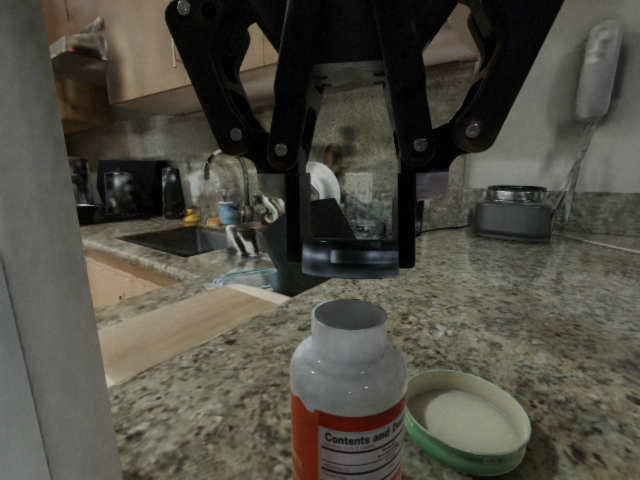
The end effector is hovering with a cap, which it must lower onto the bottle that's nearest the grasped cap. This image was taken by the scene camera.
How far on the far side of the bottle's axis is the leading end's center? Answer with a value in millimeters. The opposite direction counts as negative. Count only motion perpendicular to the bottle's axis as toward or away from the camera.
3.6

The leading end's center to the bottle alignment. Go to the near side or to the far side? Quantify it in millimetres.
near side, 3.6 mm

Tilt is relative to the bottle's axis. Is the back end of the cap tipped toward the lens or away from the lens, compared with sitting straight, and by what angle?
Away from the lens, 12°

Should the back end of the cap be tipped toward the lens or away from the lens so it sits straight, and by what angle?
Toward the lens, 12°
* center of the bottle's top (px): (349, 313)
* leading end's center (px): (350, 273)
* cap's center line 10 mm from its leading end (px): (350, 249)
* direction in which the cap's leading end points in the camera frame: [-0.02, 1.00, 0.01]
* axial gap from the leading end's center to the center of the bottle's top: 16.4 mm
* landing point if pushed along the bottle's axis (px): (349, 309)
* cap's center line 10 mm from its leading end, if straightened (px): (350, 250)
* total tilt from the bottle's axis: 12°
